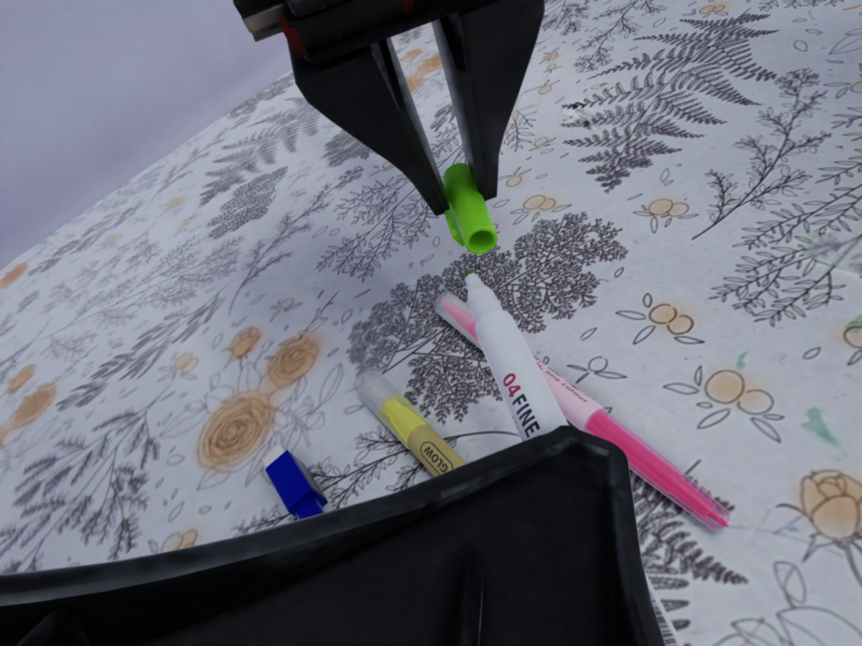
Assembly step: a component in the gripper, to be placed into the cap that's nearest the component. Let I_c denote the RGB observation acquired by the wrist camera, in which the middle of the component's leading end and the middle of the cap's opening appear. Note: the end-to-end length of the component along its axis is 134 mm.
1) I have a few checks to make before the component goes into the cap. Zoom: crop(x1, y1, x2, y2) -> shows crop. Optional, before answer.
crop(310, 130, 570, 390)
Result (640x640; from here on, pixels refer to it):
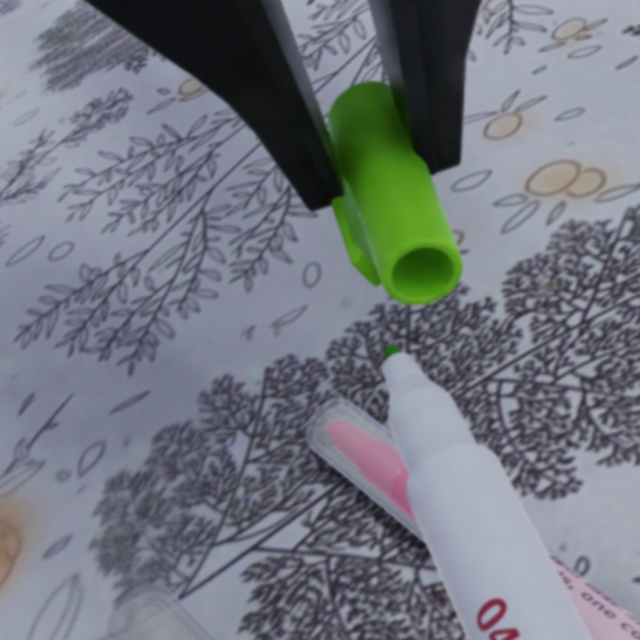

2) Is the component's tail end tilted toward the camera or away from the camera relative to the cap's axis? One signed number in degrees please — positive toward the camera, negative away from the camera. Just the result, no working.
0.7

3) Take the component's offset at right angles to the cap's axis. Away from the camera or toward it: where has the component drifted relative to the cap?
Toward it

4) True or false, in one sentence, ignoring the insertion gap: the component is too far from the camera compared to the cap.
False, it is not too far from the camera.

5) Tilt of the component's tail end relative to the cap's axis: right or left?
right
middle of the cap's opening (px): (422, 273)
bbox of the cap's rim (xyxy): [391, 247, 452, 298]
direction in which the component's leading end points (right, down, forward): [-0.23, -0.66, 0.72]
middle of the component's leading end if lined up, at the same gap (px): (467, 401)
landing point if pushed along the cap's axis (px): (350, 217)
